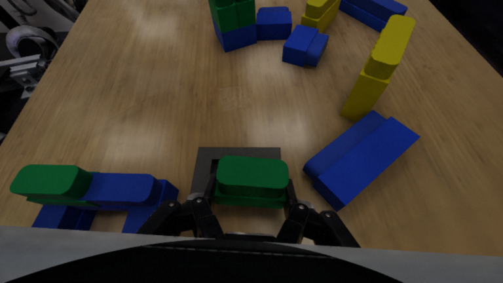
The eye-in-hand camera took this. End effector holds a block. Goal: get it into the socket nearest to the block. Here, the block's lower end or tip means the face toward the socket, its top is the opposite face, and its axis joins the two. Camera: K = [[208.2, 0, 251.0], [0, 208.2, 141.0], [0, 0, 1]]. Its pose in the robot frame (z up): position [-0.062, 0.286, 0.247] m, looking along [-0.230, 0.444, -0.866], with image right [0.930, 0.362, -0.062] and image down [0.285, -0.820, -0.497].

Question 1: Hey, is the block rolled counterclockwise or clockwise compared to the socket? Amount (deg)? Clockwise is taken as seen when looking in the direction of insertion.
0°
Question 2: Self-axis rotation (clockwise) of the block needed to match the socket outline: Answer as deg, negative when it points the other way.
0
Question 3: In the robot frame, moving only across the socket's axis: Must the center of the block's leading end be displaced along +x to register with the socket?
no
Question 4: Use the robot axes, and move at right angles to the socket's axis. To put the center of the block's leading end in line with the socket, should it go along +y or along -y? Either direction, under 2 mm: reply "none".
+y
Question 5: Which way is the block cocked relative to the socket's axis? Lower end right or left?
left
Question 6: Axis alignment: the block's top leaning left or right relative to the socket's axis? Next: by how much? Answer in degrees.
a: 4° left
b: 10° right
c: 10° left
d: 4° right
b
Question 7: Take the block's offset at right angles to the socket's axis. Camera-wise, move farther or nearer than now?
Farther
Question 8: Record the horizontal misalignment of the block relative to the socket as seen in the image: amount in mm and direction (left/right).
5.3 mm right
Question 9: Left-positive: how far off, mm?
-5.3 mm
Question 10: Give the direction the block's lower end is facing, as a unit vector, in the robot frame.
[-0.08, -0.17, -0.98]
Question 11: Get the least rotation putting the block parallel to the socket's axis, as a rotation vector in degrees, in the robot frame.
[10, -4, 0]
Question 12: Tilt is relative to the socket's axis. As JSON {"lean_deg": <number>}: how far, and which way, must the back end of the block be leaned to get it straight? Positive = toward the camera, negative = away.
{"lean_deg": 5}
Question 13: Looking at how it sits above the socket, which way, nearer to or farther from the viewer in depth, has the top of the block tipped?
Away from the viewer
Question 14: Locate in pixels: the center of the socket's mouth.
[239, 173]
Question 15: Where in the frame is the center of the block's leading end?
[249, 191]
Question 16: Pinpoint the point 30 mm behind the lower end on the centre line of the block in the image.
[252, 176]
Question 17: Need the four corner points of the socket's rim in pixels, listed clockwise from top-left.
[211, 159], [269, 159], [269, 188], [207, 187]
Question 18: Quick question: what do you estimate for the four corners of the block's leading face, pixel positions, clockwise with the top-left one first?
[219, 174], [281, 179], [282, 209], [215, 204]
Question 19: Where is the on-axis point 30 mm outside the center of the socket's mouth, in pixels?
[236, 161]
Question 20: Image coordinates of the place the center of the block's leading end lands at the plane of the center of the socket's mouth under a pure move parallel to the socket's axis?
[250, 193]
